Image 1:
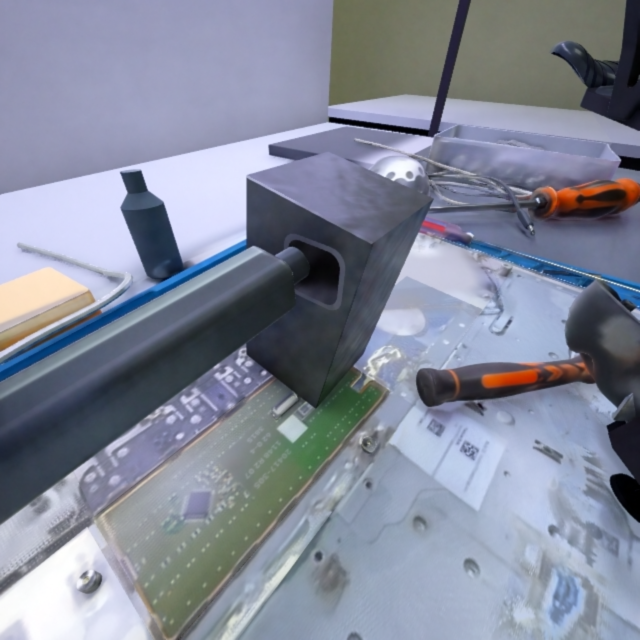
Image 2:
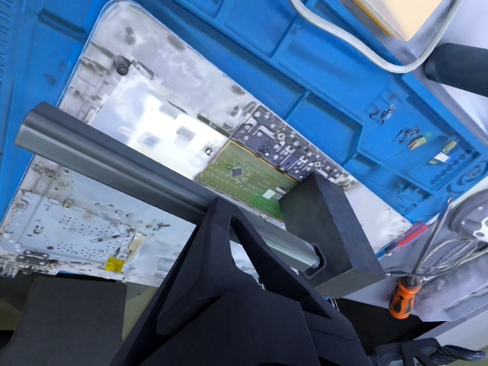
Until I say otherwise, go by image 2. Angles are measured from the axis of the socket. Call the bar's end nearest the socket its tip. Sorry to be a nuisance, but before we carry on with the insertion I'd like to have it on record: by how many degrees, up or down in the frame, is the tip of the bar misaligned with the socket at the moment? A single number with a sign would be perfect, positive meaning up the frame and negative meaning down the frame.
-8°

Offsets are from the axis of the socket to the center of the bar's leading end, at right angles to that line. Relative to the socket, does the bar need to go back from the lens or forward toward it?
Back from the lens, 5.0 mm.

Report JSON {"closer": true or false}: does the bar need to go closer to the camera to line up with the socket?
{"closer": false}

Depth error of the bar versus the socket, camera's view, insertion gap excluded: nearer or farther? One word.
nearer
